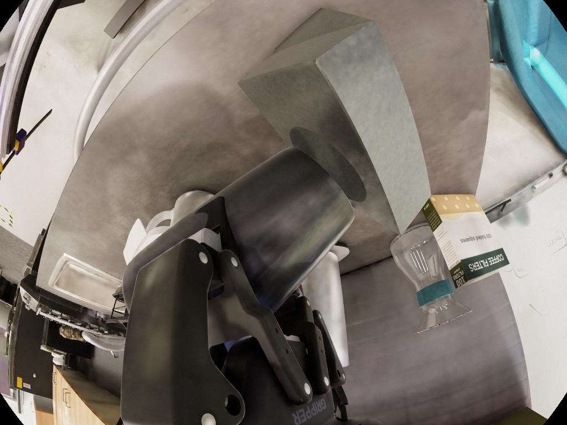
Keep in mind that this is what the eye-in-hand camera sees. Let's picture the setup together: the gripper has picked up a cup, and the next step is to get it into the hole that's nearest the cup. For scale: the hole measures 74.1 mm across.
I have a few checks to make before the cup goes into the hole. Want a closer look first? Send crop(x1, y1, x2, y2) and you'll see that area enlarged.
crop(180, 40, 480, 340)
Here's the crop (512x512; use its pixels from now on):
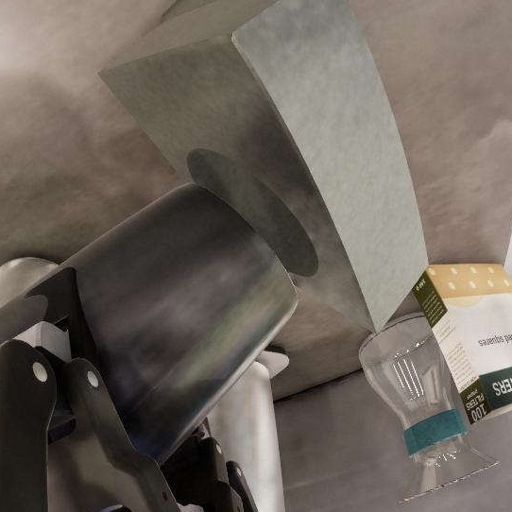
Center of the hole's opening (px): (249, 215)
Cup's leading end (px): (240, 246)
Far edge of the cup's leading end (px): (228, 256)
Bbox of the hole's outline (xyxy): [186, 148, 318, 276]
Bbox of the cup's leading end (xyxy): [185, 181, 299, 307]
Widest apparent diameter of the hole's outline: 175 px
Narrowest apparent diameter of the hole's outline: 54 px
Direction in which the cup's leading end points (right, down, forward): [0.74, -0.67, 0.02]
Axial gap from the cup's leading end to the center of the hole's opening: 18.0 mm
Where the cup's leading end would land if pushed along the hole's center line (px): (272, 212)
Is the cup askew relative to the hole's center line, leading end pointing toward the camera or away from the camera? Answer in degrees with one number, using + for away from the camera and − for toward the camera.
-1
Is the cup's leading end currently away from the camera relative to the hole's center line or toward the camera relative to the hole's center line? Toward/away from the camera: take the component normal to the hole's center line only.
Toward
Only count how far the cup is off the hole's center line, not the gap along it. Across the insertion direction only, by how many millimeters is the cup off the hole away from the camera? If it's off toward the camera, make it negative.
-22.2 mm
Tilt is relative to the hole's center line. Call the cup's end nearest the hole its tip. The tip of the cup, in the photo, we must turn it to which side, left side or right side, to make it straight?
left
